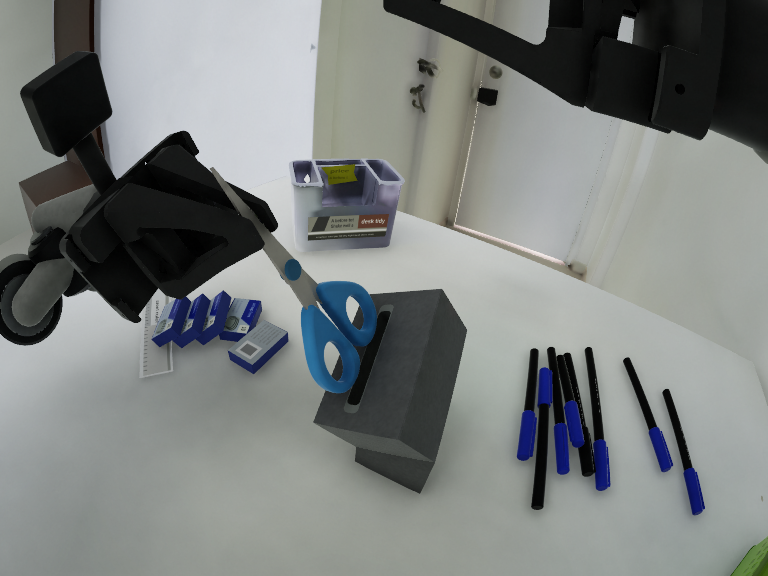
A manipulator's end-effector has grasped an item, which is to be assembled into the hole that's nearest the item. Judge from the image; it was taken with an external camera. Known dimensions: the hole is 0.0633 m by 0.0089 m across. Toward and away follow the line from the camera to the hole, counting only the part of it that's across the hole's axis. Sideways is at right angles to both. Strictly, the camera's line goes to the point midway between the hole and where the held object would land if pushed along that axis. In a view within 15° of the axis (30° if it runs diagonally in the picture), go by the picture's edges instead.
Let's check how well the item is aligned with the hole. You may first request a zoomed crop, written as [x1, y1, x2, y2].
[100, 130, 440, 470]
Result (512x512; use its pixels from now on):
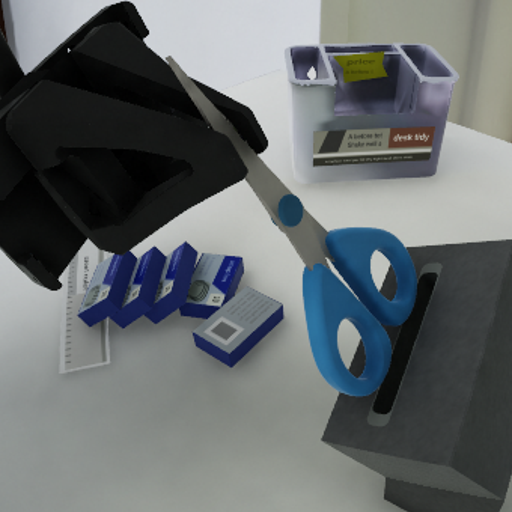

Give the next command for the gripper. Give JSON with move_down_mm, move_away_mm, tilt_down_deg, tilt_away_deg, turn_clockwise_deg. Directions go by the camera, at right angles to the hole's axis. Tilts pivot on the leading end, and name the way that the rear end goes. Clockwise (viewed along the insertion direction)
{"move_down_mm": -3.4, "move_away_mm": -0.7, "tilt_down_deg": 4, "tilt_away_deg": 2, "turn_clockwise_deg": 0}
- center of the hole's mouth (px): (406, 339)
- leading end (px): (394, 340)
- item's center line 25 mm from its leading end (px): (362, 303)
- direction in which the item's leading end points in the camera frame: [0.41, 0.65, 0.64]
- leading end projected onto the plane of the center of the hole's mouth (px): (399, 345)
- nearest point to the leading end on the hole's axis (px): (401, 334)
